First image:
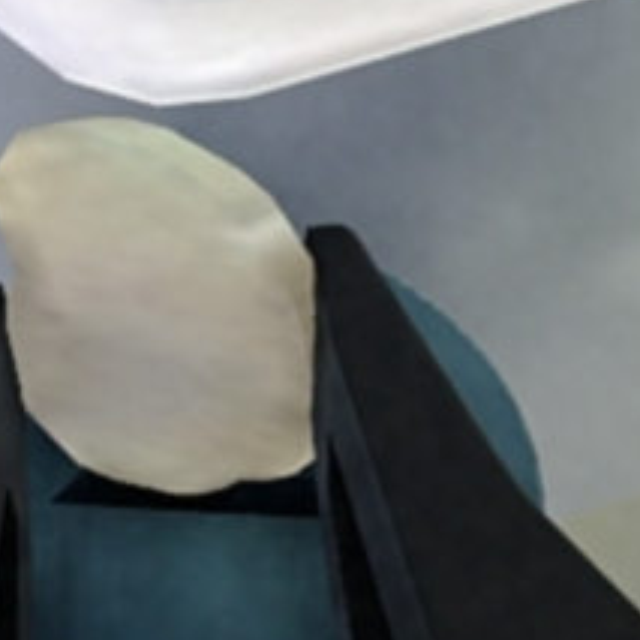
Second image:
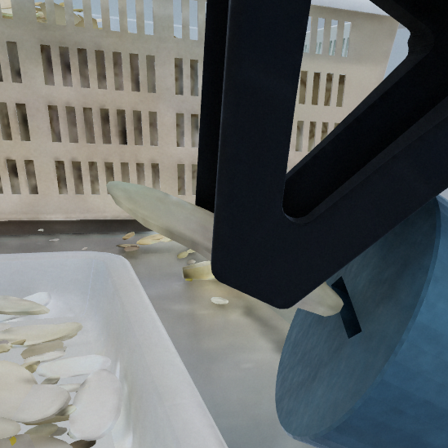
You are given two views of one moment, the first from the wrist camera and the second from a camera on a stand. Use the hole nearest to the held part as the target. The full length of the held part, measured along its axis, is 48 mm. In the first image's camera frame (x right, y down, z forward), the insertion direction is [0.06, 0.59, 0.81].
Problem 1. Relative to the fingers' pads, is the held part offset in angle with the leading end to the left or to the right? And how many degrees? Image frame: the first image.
Right, 7 degrees
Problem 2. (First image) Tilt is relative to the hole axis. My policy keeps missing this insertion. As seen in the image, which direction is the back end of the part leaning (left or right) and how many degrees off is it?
Left, 5 degrees
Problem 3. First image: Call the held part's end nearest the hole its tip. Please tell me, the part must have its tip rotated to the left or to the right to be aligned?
To the left.
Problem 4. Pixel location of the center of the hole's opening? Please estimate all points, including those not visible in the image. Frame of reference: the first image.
[206, 492]
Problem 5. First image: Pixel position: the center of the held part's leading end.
[205, 484]
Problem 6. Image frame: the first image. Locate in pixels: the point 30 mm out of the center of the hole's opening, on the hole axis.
[183, 290]
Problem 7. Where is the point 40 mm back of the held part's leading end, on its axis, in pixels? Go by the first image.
[117, 195]
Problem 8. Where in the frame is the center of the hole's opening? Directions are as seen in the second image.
[345, 305]
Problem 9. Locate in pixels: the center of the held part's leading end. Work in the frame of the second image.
[339, 303]
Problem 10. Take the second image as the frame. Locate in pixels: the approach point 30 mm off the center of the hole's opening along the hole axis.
[212, 236]
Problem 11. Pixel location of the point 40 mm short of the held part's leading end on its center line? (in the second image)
[153, 209]
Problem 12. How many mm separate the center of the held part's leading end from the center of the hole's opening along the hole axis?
1 mm
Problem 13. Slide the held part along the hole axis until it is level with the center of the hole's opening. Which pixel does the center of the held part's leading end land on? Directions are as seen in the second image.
[345, 305]
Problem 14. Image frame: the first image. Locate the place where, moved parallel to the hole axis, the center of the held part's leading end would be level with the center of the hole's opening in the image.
[206, 492]
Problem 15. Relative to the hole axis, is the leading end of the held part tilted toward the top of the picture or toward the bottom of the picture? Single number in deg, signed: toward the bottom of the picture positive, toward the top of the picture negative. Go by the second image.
-1
